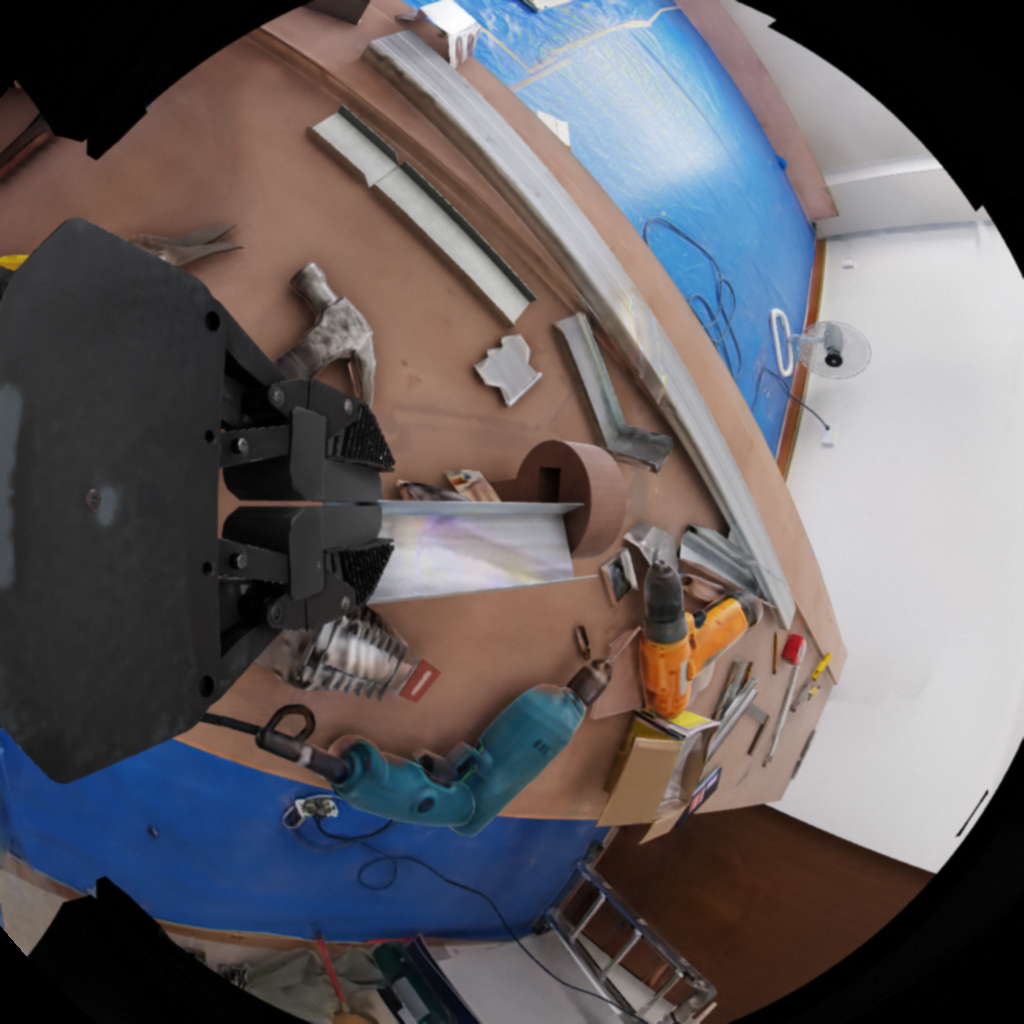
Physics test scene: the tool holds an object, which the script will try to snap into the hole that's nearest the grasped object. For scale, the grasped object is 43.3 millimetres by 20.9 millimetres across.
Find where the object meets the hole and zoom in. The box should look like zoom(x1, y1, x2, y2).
zoom(370, 310, 800, 740)
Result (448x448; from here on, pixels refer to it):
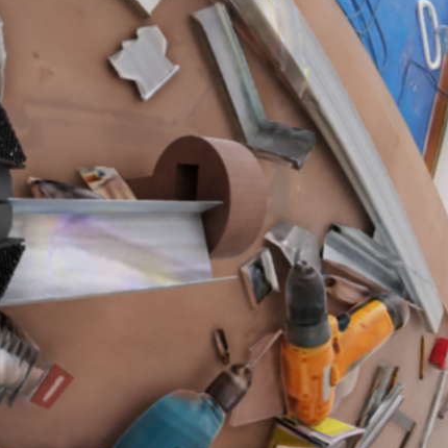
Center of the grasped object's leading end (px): x=218, y=243
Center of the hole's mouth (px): x=185, y=198
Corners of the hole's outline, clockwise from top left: x=176, y=163, x=198, y=164, x=193, y=236, x=172, y=231
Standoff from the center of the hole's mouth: 1.8 mm
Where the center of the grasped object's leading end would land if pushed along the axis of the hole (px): x=220, y=243

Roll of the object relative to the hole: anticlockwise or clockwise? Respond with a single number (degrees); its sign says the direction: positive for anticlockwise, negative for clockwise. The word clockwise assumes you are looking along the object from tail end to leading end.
23

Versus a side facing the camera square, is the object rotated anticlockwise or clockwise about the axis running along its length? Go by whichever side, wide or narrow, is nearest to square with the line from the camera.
Anticlockwise

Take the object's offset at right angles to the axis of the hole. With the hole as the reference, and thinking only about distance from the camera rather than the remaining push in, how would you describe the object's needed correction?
Further from the camera
